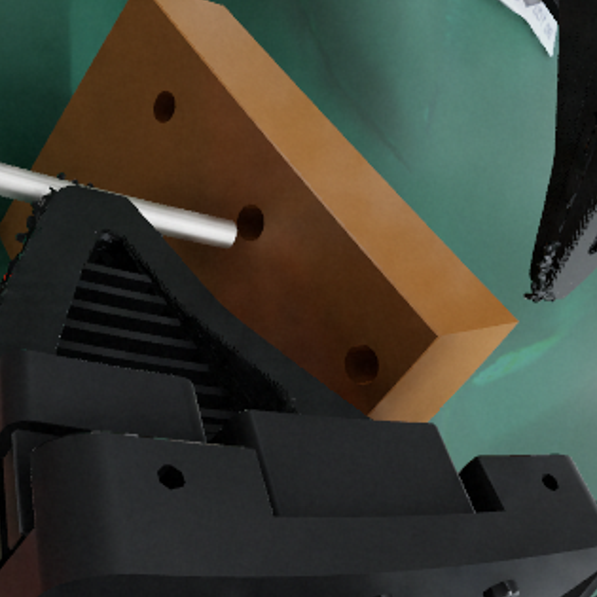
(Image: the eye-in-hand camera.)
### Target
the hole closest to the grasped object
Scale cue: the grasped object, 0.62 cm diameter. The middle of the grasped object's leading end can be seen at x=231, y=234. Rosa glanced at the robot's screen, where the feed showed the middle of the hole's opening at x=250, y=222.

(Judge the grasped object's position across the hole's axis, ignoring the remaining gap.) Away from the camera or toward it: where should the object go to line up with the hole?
Toward it
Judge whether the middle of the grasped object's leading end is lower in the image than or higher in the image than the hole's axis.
Lower
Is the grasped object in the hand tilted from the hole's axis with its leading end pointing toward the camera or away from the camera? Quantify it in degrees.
Toward, 16°
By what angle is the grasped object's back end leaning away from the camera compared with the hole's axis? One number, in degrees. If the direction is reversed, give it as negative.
16
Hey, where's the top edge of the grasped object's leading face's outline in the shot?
x=233, y=220
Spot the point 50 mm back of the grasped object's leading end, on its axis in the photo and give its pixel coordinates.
x=2, y=179
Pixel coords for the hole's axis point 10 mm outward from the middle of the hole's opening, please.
x=216, y=220
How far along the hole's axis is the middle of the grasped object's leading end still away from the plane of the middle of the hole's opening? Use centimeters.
0.37 cm
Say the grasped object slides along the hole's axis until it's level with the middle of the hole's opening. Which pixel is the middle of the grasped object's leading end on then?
x=243, y=235
